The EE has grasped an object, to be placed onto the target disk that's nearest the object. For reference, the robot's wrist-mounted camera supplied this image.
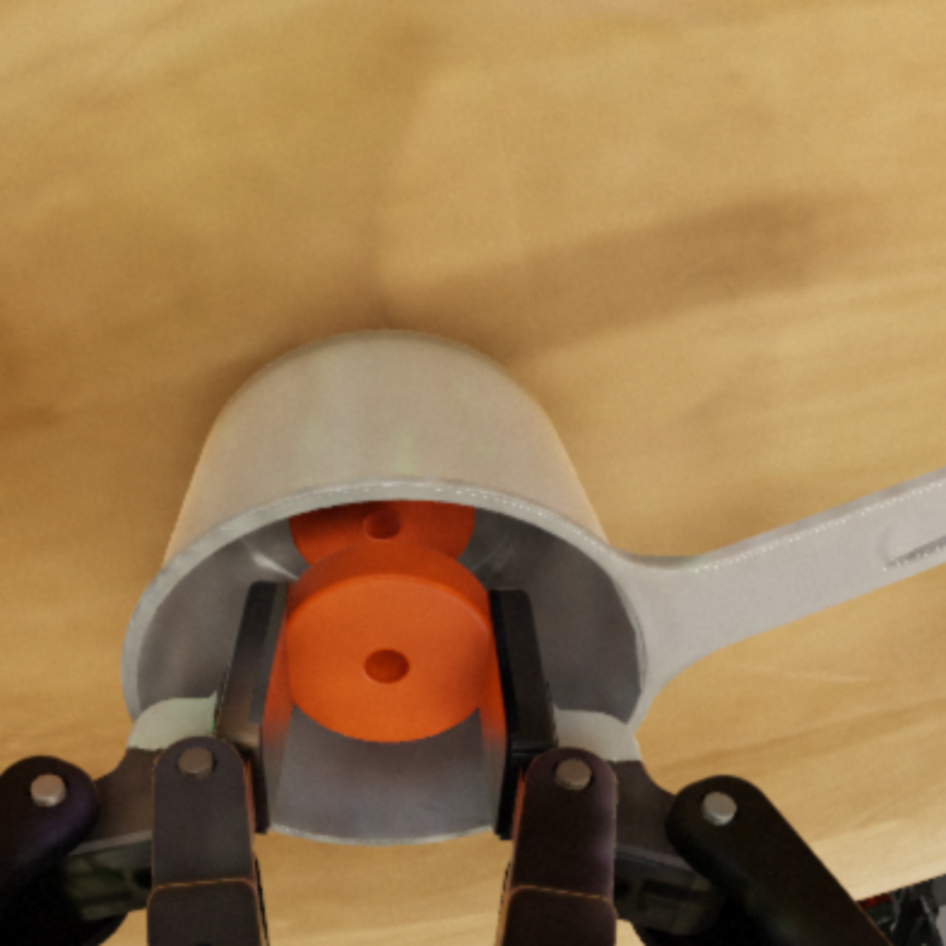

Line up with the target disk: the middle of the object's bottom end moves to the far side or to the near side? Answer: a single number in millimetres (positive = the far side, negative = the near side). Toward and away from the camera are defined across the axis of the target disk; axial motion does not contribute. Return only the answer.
0

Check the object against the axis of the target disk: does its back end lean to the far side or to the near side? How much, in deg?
Near side, 6°

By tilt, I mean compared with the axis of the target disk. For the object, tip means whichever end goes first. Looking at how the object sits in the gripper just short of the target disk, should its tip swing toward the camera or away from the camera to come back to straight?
Its tip should swing 6° toward the camera.

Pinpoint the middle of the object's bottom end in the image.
(388,628)

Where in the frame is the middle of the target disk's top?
(382,523)

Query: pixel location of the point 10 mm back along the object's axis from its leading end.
(387,666)

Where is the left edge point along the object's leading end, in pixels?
(282,630)

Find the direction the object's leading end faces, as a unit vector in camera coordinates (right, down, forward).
[-0.01, -0.59, 0.81]

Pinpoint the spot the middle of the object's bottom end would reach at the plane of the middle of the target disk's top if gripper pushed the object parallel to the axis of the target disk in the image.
(382,524)

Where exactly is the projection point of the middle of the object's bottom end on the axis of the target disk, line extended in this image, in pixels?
(387,627)

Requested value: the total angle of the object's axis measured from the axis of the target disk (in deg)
7°

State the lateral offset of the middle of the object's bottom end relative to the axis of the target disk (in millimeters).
0 mm
